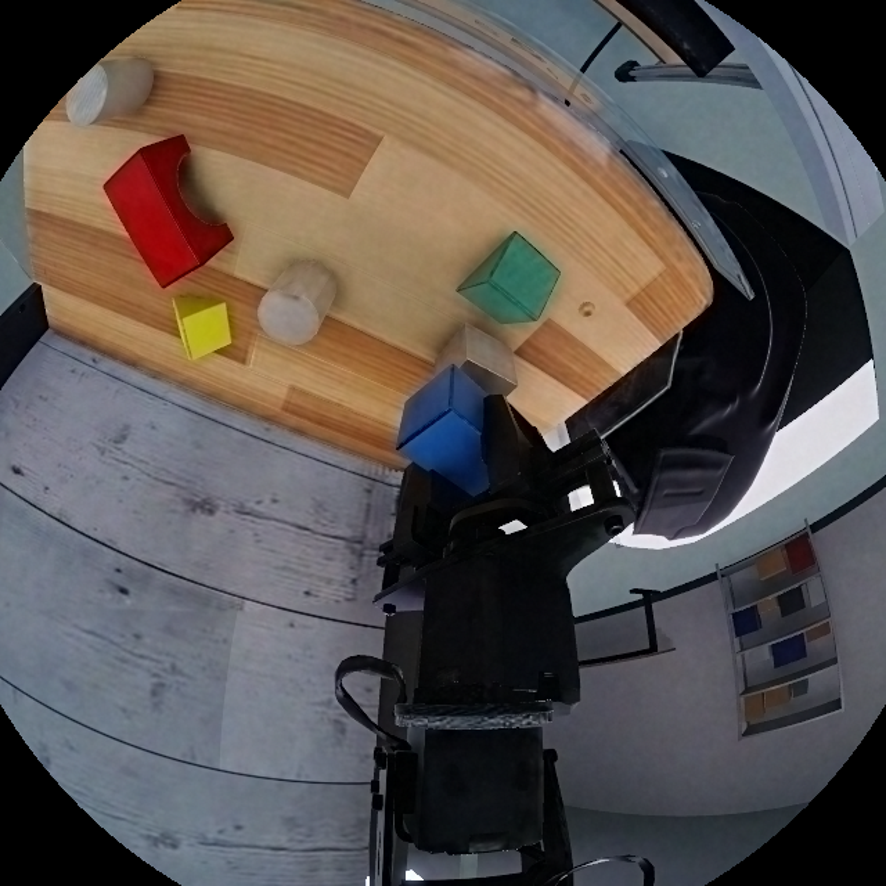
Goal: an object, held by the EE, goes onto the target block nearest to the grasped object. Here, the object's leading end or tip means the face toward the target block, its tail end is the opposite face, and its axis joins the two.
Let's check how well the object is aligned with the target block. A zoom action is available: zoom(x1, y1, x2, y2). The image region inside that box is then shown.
zoom(340, 290, 570, 520)
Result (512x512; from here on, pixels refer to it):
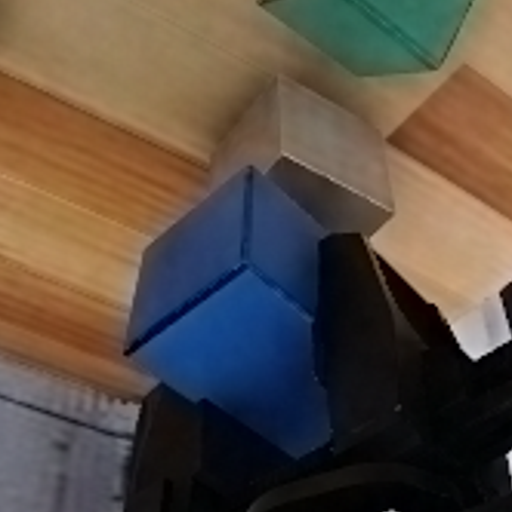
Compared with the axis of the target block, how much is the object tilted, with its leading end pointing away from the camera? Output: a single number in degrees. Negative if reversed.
+8.4
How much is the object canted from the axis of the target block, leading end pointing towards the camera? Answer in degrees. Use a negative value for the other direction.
-8.4
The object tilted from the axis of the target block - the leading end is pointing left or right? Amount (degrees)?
0.2 deg right
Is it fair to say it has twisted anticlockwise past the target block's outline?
No
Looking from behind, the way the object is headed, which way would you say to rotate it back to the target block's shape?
Counterclockwise.
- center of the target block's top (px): [299, 227]
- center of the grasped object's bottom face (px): [303, 297]
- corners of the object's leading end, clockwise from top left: [140, 248], [250, 159], [448, 342], [343, 402]
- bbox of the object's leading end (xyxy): [140, 159, 448, 402]
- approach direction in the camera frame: [0.03, -0.80, 0.60]
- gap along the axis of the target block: 18 mm
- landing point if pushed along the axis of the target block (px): [300, 233]
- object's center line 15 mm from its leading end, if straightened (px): [306, 358]
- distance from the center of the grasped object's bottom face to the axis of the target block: 2 mm
